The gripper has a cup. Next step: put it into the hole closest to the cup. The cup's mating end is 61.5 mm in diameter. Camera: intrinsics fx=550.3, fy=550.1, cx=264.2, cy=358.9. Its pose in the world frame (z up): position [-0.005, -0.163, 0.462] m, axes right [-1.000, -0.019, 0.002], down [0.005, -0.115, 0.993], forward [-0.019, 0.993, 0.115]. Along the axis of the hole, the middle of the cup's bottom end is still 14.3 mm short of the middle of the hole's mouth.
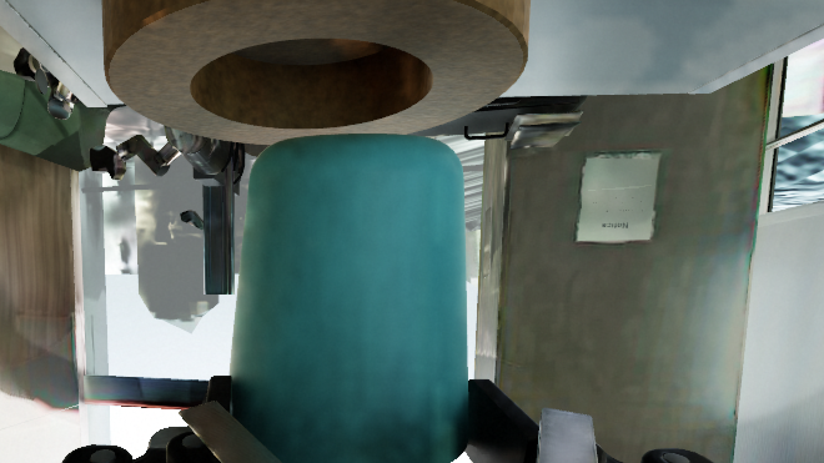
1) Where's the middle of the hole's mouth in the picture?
(309, 93)

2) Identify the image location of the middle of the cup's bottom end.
(355, 140)

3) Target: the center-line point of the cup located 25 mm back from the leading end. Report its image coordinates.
(351, 233)

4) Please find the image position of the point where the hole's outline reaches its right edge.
(431, 87)

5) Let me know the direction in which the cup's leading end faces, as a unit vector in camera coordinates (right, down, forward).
[0.00, -0.96, -0.28]

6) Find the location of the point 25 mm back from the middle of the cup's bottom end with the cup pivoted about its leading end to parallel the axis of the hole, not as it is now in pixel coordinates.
(353, 232)

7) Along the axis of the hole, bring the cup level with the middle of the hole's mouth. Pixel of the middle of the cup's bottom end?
(356, 86)

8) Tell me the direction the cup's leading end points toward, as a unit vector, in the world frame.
[0.00, -0.17, -0.99]

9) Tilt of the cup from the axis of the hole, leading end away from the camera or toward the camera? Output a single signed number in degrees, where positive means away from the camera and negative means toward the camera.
-10

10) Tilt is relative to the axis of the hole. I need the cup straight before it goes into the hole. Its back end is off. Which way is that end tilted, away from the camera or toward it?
Away from the camera.

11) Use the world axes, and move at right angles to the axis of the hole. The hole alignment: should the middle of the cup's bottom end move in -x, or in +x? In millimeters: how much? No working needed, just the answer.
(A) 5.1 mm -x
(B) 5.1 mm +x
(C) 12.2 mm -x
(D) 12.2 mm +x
D

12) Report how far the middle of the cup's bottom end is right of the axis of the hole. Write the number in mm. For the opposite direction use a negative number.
12.8

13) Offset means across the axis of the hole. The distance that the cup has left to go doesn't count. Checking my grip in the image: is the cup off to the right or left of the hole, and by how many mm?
Right, 12.8 mm

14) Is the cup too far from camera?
No

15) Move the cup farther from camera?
Yes

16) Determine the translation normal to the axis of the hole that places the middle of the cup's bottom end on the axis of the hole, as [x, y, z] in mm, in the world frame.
[12.2, 5.3, 0.0]

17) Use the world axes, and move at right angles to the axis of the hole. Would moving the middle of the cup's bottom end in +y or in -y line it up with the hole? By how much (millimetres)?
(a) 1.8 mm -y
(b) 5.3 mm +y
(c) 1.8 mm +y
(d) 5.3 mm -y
b

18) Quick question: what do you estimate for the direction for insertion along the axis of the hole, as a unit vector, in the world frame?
[0.00, 0.00, -1.00]
